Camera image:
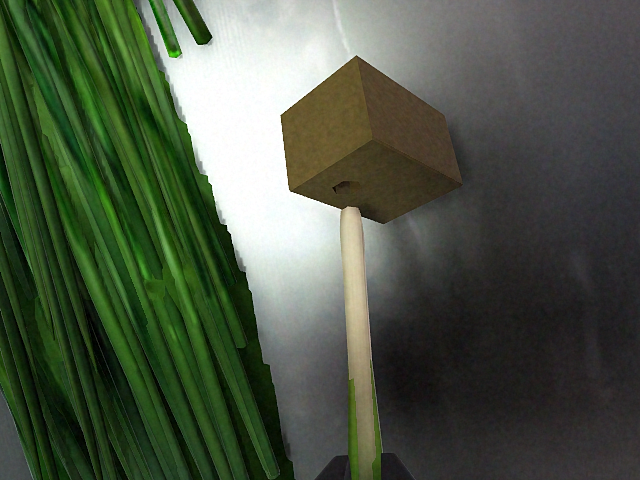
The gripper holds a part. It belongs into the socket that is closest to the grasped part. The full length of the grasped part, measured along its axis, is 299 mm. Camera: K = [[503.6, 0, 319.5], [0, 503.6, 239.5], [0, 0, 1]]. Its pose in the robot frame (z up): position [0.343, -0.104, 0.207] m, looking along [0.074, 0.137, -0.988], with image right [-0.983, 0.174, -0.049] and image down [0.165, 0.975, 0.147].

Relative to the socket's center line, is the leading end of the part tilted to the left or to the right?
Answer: Right
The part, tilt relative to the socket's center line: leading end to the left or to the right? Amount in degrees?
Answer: Right, 5°
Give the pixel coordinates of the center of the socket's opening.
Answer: [347, 187]
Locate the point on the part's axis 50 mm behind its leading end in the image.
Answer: [361, 377]
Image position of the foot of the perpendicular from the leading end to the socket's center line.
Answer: [350, 209]
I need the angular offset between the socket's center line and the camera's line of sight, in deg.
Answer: 62°
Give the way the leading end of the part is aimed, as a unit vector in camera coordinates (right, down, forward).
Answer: [-0.02, -0.83, 0.55]
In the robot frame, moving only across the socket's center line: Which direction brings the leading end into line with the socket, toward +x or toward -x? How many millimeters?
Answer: 0 mm
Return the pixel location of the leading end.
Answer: [350, 208]
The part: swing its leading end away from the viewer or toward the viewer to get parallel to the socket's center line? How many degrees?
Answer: Toward, 11°
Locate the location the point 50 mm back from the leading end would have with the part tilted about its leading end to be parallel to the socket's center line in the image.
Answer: [379, 384]
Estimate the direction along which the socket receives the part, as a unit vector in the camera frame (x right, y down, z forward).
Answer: [-0.12, -0.91, 0.39]
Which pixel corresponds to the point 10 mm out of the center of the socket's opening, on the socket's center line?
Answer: [352, 217]
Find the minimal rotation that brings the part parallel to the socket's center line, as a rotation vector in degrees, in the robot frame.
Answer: [-11, -2, 4]
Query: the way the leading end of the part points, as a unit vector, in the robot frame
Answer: [-0.08, -0.74, -0.67]
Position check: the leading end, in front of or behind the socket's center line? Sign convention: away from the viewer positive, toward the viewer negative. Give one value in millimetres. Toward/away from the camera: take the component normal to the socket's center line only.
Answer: 0
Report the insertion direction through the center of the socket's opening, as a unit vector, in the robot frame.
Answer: [0.00, -0.86, -0.51]
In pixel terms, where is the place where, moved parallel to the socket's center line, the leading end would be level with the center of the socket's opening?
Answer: [346, 187]
